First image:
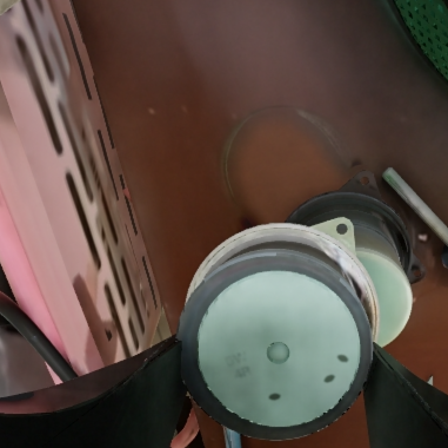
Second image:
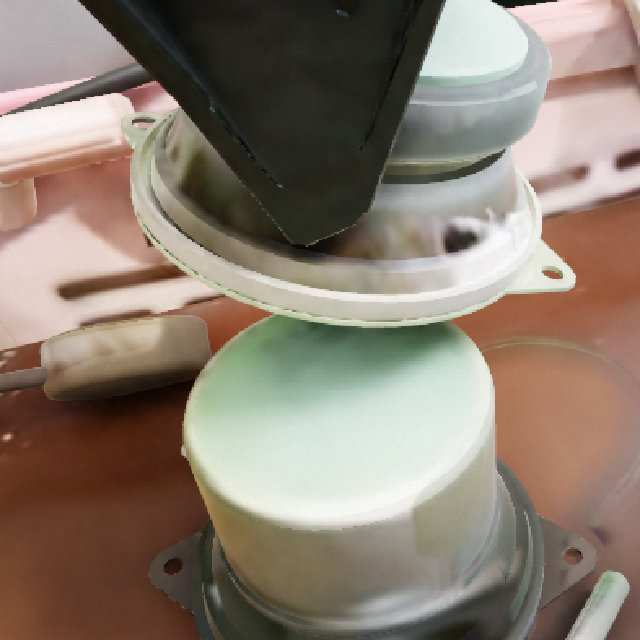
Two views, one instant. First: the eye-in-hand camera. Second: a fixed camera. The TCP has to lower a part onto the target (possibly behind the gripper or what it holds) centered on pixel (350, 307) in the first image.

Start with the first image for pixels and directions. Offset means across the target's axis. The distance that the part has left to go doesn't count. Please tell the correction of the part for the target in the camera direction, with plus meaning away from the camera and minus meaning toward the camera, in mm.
+8.4 mm
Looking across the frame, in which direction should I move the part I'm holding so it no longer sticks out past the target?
To the right.
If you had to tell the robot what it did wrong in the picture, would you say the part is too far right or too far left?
I'd say it's too far left.
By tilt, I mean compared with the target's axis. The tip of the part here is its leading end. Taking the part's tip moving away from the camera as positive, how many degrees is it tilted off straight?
14.5°
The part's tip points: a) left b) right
a
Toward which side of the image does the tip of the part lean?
Left
